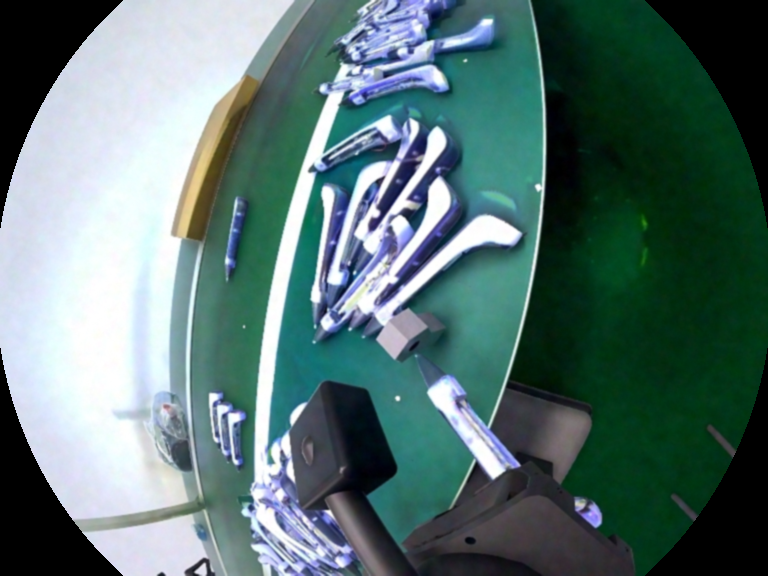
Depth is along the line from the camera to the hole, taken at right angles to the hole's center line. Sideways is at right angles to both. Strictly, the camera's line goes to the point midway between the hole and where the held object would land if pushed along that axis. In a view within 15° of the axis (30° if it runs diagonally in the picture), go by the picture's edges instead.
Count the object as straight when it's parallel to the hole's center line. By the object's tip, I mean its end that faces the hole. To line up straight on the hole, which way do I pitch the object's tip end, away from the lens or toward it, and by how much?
Toward the lens, 12°
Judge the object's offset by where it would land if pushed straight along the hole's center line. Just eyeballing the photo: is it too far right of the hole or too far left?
It's too far left.
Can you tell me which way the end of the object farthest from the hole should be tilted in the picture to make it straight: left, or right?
Right
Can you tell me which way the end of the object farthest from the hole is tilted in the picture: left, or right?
Left
